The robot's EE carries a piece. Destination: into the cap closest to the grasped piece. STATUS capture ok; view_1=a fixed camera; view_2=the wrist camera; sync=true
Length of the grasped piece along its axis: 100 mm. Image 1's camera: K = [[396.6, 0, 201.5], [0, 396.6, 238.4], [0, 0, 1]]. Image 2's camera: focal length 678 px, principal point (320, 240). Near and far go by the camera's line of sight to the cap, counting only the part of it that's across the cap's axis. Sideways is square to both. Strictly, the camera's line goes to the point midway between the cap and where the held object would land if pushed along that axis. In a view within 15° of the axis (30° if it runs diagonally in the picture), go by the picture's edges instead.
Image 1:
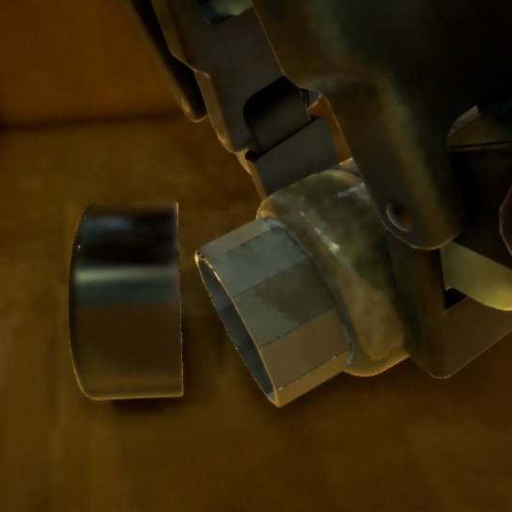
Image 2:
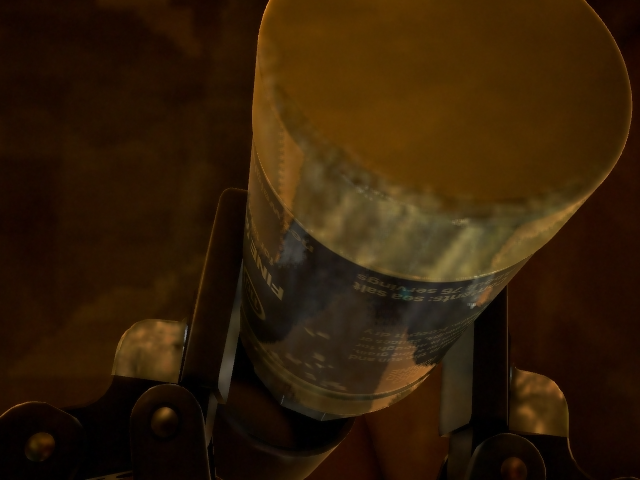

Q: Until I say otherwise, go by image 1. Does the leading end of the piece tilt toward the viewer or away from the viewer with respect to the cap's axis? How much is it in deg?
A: Toward, 1°

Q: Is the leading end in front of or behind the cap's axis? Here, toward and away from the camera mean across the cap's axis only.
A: In front

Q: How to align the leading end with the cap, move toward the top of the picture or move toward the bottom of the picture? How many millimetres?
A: Up, 7 mm

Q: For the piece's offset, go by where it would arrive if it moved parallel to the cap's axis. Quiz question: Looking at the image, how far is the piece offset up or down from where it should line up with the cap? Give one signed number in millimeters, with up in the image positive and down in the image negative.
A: -7 mm

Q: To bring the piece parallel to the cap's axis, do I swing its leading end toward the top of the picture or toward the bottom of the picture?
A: Up
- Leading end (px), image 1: (233, 325)
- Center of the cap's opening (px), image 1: (180, 295)
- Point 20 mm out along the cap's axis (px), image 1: (265, 292)
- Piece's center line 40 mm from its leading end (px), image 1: (379, 246)
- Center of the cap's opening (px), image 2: (282, 373)
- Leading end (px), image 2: (327, 342)
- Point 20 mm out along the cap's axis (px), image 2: (317, 327)
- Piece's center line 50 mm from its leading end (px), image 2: (366, 249)
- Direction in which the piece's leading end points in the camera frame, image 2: [-0.13, 0.47, 0.87]
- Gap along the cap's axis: 12 mm
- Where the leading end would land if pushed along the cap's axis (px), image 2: (307, 368)
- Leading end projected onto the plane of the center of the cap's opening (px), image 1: (181, 327)

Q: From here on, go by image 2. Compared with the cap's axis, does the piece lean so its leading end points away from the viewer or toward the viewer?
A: Away

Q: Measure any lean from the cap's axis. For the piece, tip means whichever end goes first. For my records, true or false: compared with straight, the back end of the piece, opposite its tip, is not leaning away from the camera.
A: True
